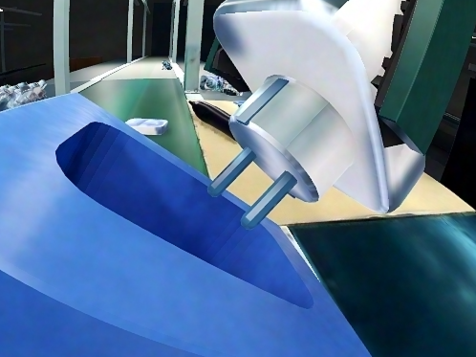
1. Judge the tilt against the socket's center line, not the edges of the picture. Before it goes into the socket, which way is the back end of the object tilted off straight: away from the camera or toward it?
The back end is tilted 13° away from the camera.
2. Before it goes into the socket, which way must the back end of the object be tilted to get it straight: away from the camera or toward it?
The back end must be tilted 13° toward the camera.
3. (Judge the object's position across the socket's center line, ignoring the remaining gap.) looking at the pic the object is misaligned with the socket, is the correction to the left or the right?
to the left
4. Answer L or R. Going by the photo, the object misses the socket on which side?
R
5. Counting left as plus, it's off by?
-6.3 mm
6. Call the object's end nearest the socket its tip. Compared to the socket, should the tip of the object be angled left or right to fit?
Right.
